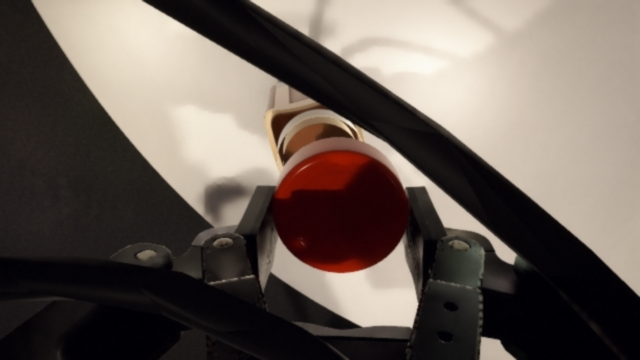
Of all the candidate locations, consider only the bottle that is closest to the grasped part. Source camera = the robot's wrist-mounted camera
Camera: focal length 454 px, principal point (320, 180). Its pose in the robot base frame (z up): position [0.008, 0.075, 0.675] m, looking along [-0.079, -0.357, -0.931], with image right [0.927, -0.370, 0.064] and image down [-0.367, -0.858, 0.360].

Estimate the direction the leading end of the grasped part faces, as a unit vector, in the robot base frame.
[0.08, -0.02, -1.00]
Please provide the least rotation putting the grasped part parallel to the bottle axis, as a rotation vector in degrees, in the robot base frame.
[1, 4, 0]
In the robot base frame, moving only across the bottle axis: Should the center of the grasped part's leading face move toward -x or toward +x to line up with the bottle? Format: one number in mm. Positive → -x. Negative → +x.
3
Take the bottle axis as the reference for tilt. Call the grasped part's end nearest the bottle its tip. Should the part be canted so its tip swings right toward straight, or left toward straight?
Left
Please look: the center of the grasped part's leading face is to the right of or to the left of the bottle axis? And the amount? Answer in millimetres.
Right, 3 mm
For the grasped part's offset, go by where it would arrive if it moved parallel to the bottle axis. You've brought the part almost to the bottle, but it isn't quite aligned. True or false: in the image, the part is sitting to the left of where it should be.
False
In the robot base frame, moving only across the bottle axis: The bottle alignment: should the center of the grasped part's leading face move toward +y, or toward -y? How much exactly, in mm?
+y, 2 mm
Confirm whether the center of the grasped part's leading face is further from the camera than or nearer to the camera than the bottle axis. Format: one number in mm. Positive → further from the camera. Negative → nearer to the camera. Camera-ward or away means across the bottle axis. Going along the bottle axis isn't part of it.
2
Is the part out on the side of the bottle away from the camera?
Yes
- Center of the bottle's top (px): (322, 161)
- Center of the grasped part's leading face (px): (338, 197)
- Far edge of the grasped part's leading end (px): (351, 251)
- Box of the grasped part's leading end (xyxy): [276, 137, 402, 252]
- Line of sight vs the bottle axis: 19°
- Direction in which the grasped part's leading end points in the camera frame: [0.01, -0.37, 0.93]
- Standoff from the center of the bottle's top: 36 mm
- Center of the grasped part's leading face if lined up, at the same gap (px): (329, 194)
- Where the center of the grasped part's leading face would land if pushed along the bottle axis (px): (330, 164)
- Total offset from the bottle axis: 4 mm
